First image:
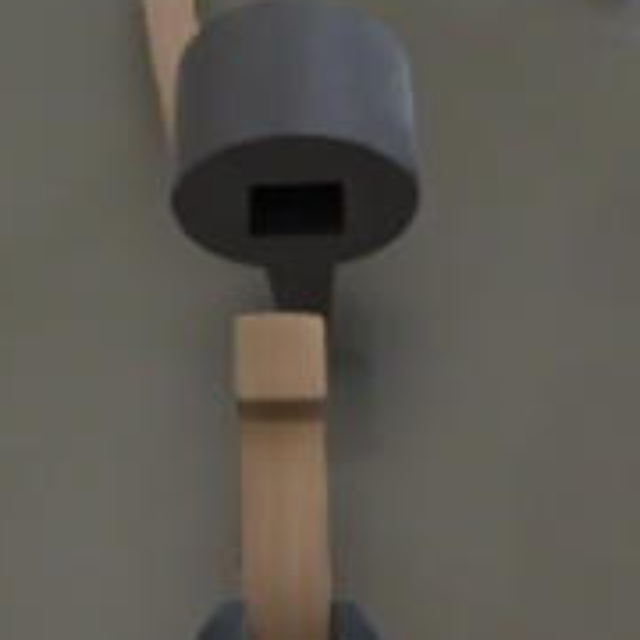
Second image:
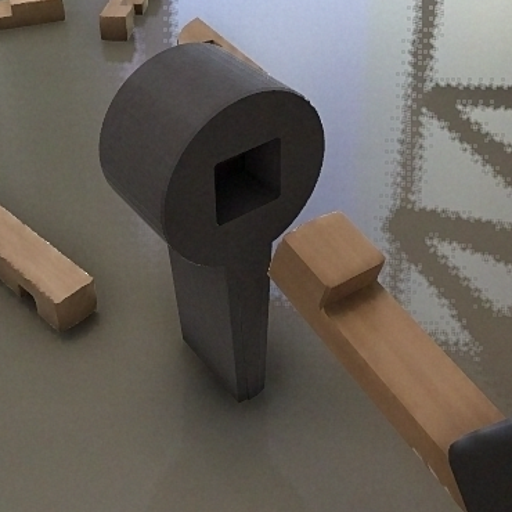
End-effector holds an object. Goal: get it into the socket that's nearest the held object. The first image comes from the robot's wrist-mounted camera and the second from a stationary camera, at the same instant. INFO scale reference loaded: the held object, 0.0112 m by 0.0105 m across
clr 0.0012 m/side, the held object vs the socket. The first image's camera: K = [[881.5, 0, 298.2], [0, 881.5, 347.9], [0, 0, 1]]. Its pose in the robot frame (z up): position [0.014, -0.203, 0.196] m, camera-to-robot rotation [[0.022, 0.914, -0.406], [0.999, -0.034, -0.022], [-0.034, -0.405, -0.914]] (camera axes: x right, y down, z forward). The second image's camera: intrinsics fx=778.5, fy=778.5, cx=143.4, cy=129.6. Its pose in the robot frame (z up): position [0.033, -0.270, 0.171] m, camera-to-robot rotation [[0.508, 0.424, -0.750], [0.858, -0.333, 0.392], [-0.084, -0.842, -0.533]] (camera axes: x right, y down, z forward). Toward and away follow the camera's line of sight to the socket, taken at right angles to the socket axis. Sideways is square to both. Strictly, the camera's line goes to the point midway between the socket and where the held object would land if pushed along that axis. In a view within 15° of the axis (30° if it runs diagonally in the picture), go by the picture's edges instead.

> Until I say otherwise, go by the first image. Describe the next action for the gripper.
Swing the object's back end 14.2° closer to the camera, pivoting on its leading end. Roll it 3.2° counterclockwise, as seen from its back end. Shift the object 2.5 mm right. Then slide it straight in.
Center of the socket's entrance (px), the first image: (295, 210)
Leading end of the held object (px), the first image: (279, 314)
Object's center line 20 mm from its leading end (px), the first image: (282, 468)
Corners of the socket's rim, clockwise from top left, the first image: (241, 186), (345, 181), (344, 233), (250, 237)
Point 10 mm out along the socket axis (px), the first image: (297, 274)
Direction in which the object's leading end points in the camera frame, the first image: [-0.03, -0.99, 0.17]
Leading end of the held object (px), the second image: (298, 237)
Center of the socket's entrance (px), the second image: (248, 182)
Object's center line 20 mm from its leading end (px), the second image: (390, 339)
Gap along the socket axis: 15.8 mm
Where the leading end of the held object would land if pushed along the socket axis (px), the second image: (236, 187)
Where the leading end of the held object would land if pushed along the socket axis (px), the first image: (277, 211)
